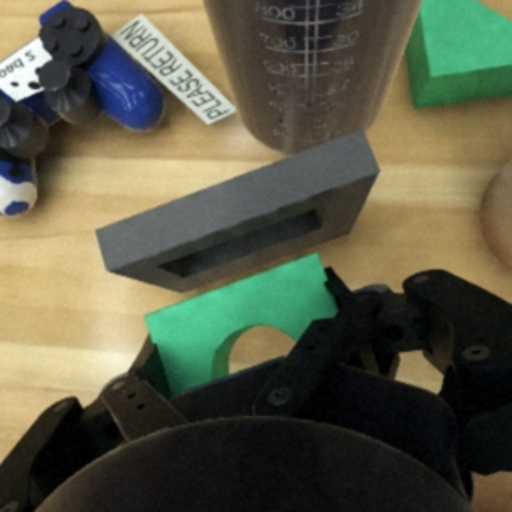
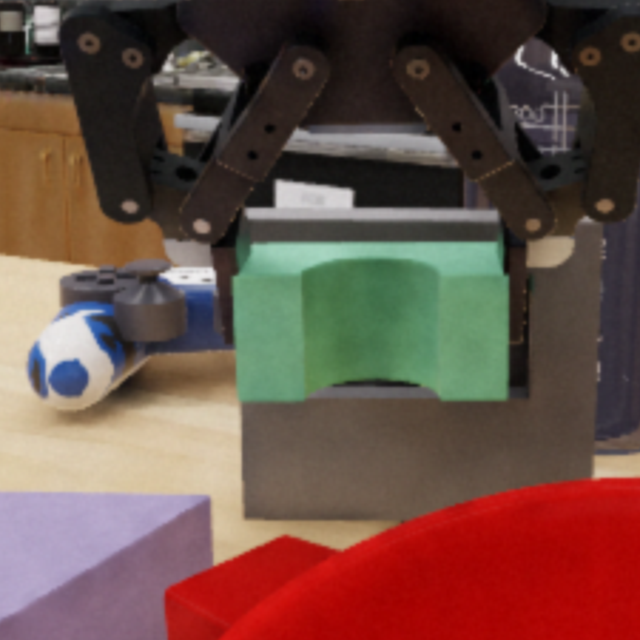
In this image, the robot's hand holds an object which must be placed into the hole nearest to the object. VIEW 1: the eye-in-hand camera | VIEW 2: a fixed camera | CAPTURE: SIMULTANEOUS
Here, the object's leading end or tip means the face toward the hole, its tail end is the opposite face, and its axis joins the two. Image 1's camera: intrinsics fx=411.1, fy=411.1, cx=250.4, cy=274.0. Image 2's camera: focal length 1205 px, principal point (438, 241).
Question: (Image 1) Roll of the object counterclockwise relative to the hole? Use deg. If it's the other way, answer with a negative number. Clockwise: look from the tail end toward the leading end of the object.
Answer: 1
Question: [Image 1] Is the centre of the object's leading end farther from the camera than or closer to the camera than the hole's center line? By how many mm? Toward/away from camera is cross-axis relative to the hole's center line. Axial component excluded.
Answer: Closer, 16 mm
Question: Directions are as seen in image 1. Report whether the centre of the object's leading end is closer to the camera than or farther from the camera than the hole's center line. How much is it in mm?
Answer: Closer, 16 mm
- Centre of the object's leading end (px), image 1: (236, 287)
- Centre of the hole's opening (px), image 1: (246, 245)
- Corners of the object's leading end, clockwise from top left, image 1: (142, 314), (317, 251), (315, 264), (172, 316)
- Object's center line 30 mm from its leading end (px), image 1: (259, 354)
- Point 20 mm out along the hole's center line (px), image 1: (259, 284)
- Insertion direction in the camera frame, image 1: [-0.32, -0.93, 0.17]
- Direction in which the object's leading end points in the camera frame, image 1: [-0.33, -0.93, 0.15]
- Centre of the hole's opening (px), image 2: (408, 336)
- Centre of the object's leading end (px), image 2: (377, 301)
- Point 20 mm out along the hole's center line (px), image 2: (407, 355)
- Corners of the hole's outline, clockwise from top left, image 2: (284, 271), (533, 274), (530, 399), (286, 397)
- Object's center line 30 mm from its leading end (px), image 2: (372, 332)
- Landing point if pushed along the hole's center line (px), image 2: (380, 284)
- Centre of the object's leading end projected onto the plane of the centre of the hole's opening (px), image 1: (222, 244)
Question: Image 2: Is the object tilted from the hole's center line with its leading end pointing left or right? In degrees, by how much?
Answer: 0 deg
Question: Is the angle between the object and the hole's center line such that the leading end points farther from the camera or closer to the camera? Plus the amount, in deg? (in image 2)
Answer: Closer, 1 deg
